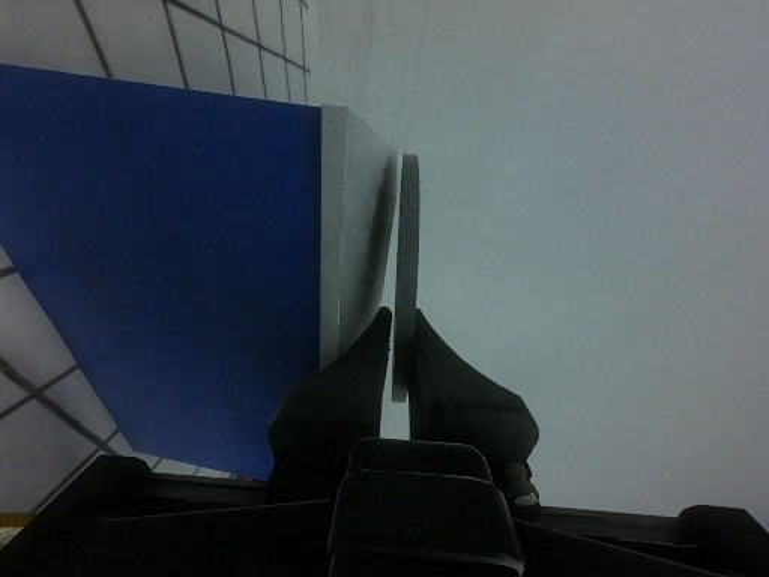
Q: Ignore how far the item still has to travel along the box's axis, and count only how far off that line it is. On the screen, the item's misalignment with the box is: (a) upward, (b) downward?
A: (a) upward
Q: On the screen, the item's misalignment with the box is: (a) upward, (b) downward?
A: (a) upward
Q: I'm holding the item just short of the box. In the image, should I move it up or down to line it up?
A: down
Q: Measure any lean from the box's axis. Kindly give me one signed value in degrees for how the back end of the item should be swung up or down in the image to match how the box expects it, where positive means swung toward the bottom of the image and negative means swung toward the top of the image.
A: +7°
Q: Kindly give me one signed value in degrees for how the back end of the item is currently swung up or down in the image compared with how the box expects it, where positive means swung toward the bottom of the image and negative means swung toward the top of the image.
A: -7°
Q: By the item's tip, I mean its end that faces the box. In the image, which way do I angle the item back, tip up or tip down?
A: Tip up
